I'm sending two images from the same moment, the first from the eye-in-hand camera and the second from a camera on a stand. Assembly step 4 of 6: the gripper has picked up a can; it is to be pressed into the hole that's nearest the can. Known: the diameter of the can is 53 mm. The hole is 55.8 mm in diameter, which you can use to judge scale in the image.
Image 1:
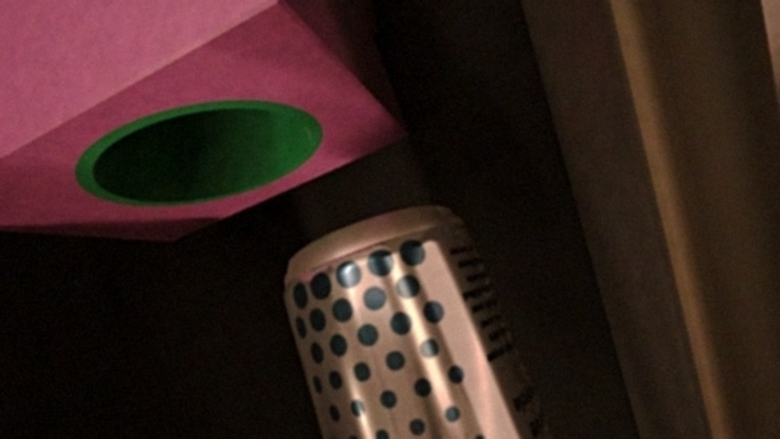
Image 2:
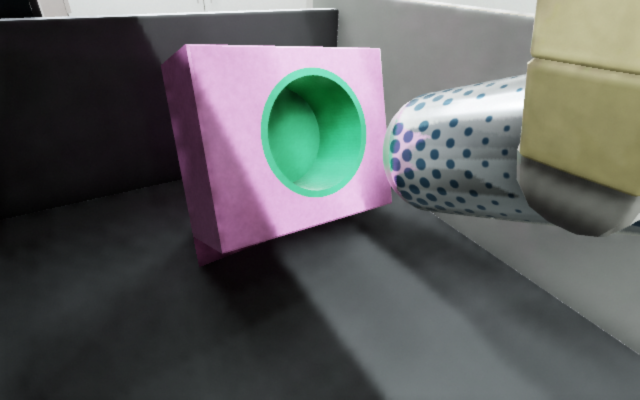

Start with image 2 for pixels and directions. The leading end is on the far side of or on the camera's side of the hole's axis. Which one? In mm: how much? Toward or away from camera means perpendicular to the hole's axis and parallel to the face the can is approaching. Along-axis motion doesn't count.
32.9 mm to the far side

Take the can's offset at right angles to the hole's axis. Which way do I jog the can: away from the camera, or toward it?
toward

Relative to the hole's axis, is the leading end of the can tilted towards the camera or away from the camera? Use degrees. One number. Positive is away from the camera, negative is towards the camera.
0

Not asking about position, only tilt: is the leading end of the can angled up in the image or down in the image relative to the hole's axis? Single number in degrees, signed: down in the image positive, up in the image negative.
1

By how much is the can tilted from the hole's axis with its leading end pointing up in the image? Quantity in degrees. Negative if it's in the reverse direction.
-1
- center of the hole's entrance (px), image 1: [212, 162]
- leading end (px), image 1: [370, 237]
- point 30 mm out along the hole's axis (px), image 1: [240, 265]
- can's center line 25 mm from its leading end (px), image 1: [400, 326]
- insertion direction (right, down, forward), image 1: [-0.32, -0.93, 0.19]
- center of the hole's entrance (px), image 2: [318, 133]
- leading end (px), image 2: [416, 153]
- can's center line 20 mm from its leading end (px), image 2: [452, 152]
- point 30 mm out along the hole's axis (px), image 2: [358, 130]
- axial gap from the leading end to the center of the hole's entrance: 33.1 mm
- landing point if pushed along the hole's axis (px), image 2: [368, 153]
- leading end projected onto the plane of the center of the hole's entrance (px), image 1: [333, 129]

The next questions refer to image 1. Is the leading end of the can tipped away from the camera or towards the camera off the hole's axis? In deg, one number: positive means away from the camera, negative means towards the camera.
1

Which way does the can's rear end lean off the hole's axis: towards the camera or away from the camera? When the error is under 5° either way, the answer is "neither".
neither
